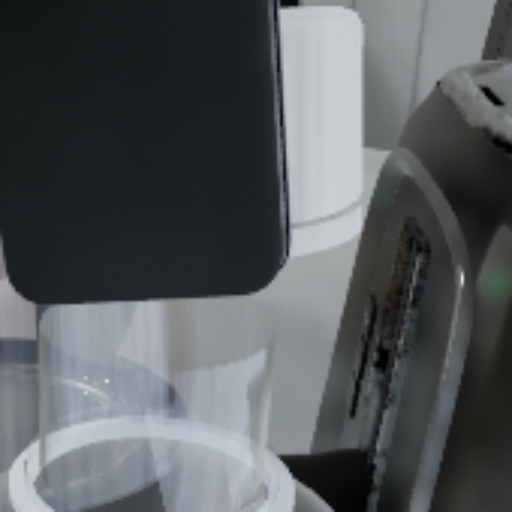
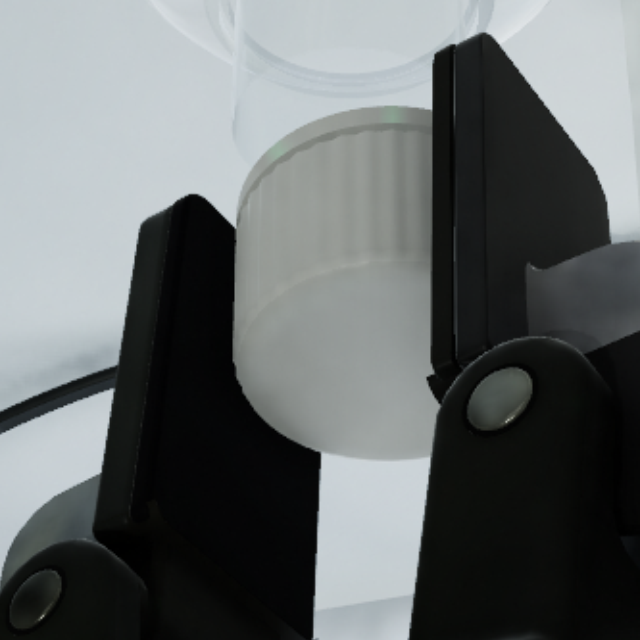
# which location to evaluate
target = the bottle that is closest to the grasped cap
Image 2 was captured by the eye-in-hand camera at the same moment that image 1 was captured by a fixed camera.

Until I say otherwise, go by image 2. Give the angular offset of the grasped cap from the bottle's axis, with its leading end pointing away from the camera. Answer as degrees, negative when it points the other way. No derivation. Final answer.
7

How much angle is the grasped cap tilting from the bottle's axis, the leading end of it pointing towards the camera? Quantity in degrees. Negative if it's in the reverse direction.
-7

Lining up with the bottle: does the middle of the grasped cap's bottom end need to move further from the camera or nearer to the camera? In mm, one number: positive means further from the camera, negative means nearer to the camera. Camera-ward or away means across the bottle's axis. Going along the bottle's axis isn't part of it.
-2

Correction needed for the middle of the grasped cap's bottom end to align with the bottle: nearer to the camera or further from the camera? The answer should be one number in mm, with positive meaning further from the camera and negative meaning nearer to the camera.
-2

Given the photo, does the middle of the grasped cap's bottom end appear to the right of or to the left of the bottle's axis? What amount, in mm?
3 mm right

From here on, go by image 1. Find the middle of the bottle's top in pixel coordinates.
(156, 323)

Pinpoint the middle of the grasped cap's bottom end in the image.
(205, 231)

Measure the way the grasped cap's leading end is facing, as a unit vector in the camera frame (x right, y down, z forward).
[0.08, 0.92, 0.37]

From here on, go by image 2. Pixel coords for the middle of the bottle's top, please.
(349, 130)

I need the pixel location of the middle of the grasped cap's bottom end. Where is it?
(387, 219)

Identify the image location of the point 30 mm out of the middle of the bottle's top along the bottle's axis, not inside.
(351, 404)

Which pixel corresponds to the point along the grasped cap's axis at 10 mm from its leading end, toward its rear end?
(390, 300)

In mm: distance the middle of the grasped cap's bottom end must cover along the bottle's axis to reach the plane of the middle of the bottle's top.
9 mm

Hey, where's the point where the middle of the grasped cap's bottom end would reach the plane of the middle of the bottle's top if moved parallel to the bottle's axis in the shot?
(385, 146)

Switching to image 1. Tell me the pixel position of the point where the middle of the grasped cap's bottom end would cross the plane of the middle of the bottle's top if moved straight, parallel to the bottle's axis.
(199, 321)
